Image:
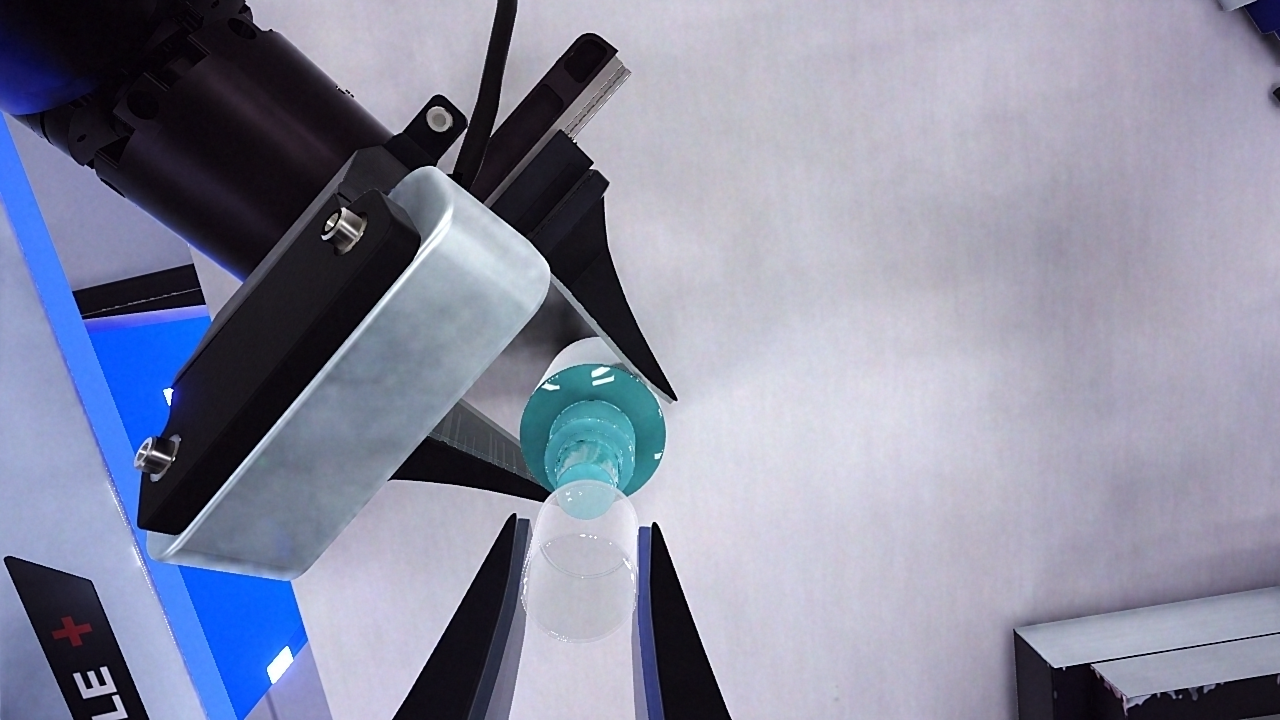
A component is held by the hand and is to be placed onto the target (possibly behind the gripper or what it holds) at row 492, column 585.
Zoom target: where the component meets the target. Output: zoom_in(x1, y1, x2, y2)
zoom_in(480, 420, 710, 650)
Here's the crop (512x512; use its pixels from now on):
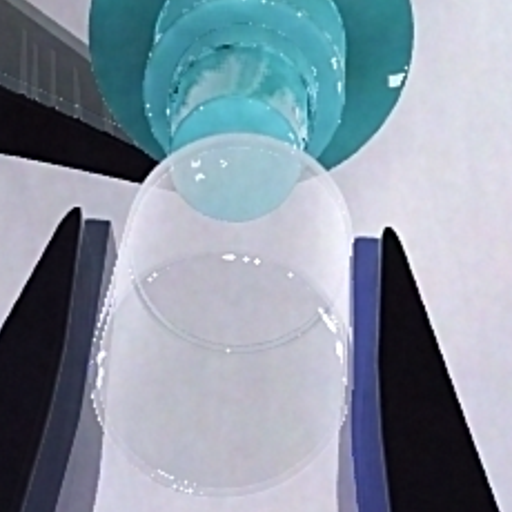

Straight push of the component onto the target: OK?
Not yet. Swing the component's rear end 3 degrees away from the viewer, pivoting on its leading end. Shift the component 1.6 mm to the left and 2.5 mm away from the viewer. Then slide it straight on.
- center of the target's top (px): (234, 161)
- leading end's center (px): (239, 242)
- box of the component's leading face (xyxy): [125, 133, 352, 350]
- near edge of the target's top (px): (243, 97)
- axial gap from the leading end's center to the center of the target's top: 24.8 mm
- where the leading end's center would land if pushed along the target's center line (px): (252, 141)
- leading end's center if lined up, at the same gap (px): (218, 266)
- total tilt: 3 degrees
